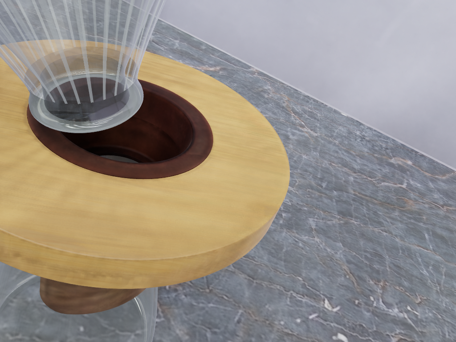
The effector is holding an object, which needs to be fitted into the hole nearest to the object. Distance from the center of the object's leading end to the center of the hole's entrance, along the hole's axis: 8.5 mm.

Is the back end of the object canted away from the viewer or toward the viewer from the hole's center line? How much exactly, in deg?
Toward, 5°

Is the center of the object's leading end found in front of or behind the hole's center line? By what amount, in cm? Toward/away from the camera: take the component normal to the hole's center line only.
In front, 0.69 cm

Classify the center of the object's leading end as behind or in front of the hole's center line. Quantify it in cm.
In front, 0.69 cm

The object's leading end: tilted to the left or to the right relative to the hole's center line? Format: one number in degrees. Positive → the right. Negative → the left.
+14

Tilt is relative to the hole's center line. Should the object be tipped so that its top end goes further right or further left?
right
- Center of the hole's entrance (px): (126, 118)
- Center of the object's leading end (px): (88, 100)
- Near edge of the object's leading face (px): (82, 135)
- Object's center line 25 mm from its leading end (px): (72, 22)
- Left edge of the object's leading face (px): (31, 101)
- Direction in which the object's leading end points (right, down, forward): [-0.07, 0.72, 0.69]
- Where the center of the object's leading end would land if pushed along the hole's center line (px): (86, 123)
